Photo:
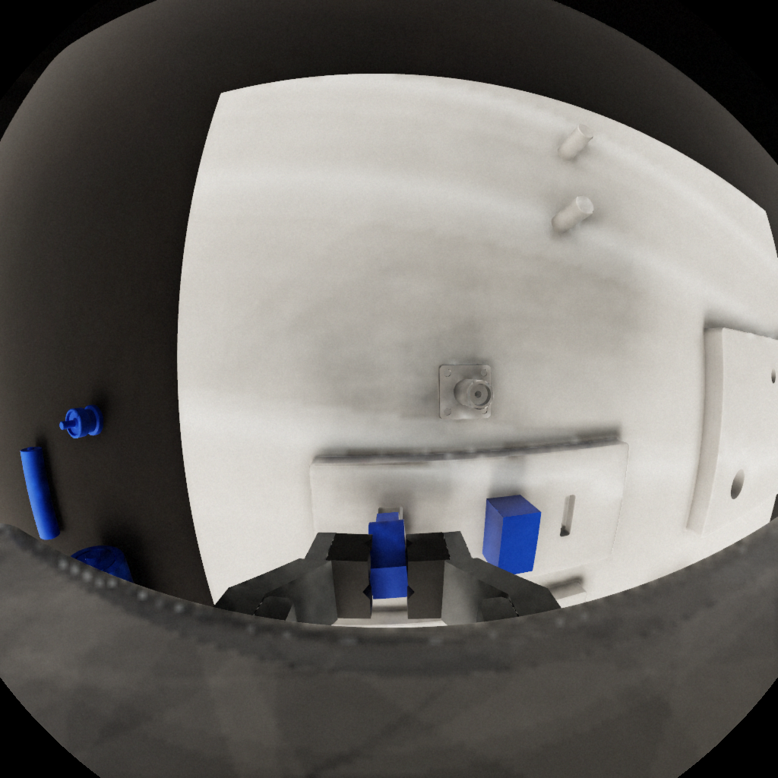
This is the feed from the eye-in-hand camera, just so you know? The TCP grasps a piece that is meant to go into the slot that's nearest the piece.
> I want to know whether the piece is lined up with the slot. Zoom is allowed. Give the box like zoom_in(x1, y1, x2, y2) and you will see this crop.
zoom_in(340, 480, 490, 630)
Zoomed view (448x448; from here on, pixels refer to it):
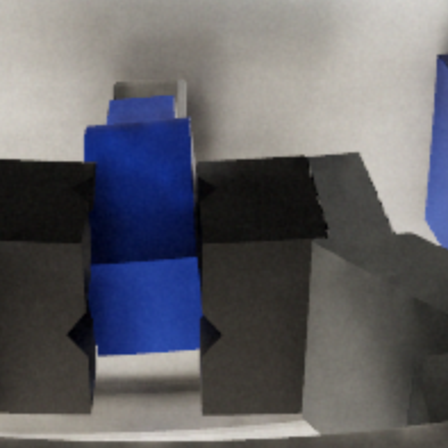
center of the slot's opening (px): (151, 162)
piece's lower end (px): (151, 175)
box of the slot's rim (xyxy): [113, 79, 187, 238]
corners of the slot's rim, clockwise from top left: (113, 82), (185, 79), (187, 235), (118, 238)
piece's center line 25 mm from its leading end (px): (146, 307)
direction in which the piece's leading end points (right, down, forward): [0.02, -0.03, 1.00]
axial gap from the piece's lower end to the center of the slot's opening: 3 mm
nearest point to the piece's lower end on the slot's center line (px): (152, 174)
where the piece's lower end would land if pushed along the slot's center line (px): (150, 163)
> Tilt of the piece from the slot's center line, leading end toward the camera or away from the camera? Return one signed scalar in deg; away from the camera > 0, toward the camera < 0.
1
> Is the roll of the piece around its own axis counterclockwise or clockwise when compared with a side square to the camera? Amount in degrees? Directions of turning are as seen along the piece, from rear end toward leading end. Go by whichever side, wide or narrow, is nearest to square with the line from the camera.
counterclockwise, 8 deg
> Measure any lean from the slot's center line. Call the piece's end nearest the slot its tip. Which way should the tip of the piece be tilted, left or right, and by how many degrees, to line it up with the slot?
Left, 4 degrees
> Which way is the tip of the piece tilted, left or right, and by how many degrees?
Right, 4 degrees
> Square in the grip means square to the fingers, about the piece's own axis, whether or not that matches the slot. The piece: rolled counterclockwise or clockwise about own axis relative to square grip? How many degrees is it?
counterclockwise, 5 deg
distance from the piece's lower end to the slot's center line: 0 mm
